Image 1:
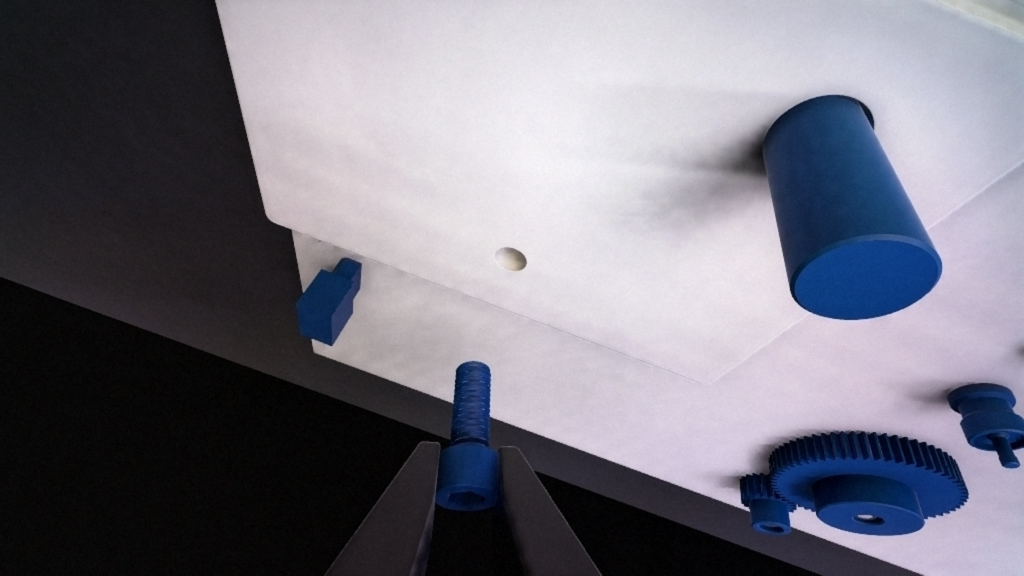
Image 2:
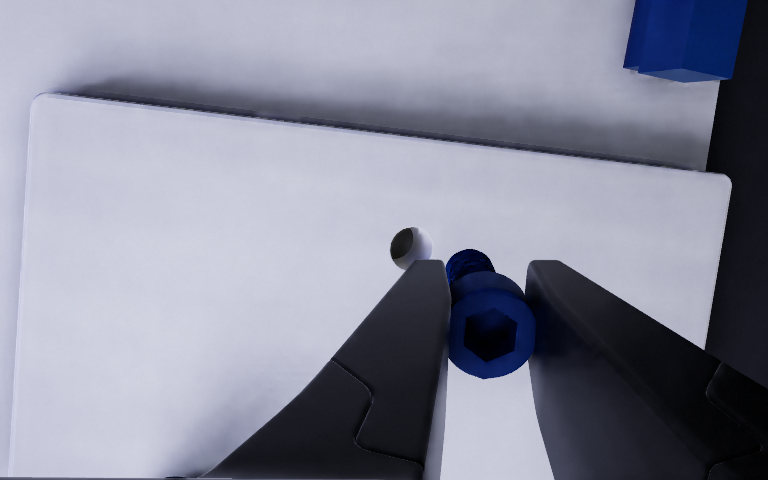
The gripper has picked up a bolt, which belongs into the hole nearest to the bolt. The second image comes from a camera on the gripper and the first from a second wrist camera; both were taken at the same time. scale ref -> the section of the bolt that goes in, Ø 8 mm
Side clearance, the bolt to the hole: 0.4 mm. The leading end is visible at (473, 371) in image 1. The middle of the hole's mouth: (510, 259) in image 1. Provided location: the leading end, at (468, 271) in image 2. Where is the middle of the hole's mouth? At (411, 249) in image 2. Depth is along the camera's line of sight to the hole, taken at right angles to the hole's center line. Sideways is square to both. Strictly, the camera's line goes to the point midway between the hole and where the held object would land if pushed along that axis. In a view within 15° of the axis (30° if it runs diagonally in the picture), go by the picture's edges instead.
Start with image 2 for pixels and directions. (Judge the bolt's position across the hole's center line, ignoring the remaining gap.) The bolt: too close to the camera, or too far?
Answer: Too close
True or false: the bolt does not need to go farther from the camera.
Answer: False
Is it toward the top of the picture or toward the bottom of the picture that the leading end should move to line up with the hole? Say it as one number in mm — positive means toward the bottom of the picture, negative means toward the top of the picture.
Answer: 1
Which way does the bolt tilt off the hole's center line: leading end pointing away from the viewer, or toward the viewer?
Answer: away
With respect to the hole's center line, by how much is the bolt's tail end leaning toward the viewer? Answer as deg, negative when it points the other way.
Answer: 10
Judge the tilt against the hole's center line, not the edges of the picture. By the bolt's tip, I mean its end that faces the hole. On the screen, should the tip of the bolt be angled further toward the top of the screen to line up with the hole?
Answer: No
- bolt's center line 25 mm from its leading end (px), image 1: (467, 480)
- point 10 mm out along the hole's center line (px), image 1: (500, 285)
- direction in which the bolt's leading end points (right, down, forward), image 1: [-0.02, -0.71, 0.70]
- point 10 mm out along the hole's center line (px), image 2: (425, 256)
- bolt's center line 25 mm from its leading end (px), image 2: (487, 325)
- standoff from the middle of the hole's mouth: 35 mm
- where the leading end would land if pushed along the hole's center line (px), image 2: (408, 240)
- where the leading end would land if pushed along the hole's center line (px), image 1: (511, 264)
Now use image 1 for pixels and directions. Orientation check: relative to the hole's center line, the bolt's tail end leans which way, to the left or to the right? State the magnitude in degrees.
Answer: right, 14 deg
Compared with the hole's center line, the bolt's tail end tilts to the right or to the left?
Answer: right
